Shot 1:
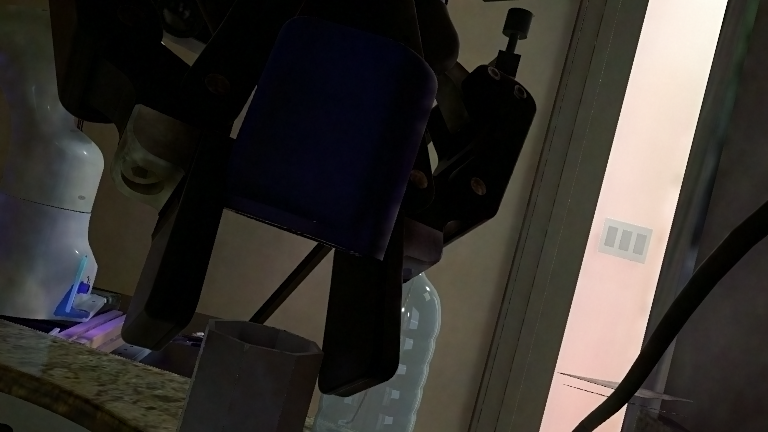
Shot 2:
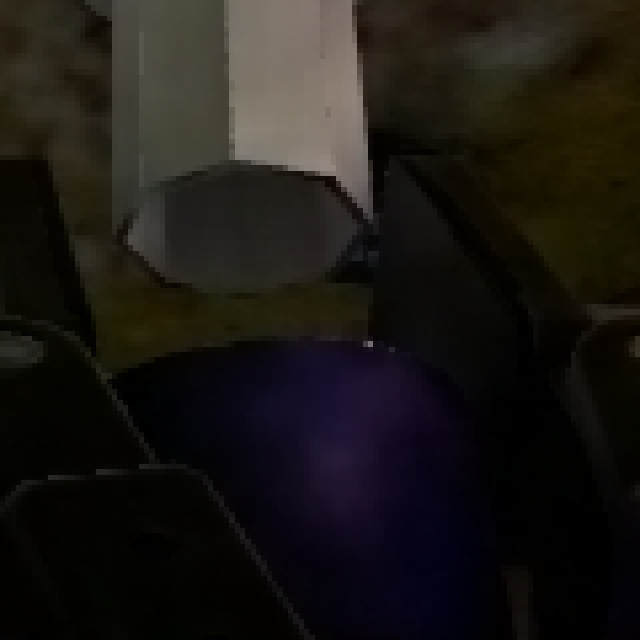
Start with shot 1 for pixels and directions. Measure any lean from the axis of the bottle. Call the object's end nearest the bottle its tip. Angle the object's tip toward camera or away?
away

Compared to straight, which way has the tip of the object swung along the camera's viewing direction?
Toward the camera

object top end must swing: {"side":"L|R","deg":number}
{"side":"L","deg":4}

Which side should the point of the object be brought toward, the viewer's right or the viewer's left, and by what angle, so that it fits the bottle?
The viewer's right, 4°
